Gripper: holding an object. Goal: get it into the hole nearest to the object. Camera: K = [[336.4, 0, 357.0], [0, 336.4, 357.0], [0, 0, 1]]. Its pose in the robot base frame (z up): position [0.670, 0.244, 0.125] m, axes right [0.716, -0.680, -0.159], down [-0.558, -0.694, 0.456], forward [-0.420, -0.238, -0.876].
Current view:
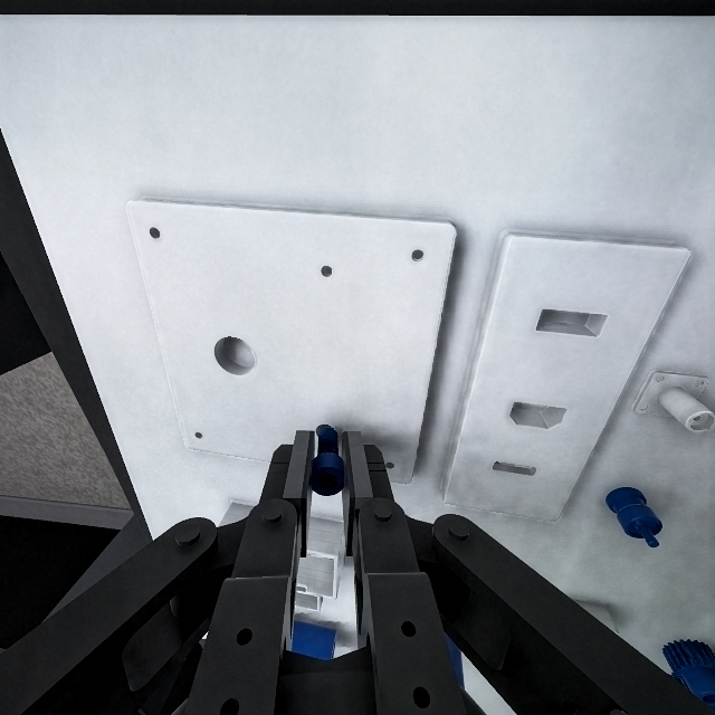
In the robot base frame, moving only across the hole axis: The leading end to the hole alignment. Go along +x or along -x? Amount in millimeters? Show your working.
Move right ≈ -1.3 mm, along [0.48, -0.88, 0.00]
Move farther from the camera ≈ 2.9 mm, along [-0.88, -0.48, 0.00]
x: -1.3 × 0.48 + 2.9 × -0.88 = -3.2 mm
Final answer: -x, 3.2 mm
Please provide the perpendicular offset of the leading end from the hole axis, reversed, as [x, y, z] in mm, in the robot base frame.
[-3.2, -0.3, 0.0]
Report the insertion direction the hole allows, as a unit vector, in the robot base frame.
[0.00, 0.00, -1.00]
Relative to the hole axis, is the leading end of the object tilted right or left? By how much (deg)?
Left, 10°
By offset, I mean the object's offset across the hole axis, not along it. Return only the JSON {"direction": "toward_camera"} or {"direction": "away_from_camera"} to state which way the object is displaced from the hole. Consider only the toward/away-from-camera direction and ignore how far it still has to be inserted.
{"direction": "toward_camera"}
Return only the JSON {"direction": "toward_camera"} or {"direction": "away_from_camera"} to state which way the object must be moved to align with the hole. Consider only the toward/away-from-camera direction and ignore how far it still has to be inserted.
{"direction": "away_from_camera"}
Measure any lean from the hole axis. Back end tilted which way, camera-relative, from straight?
Toward the camera.
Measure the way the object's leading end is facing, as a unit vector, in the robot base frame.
[-0.26, 0.06, -0.96]
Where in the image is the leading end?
(328,435)
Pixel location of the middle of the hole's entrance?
(326,432)
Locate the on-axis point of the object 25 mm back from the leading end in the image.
(327,475)
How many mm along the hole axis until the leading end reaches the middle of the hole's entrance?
4.2 mm
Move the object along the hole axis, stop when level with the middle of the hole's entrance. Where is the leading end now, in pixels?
(330,429)
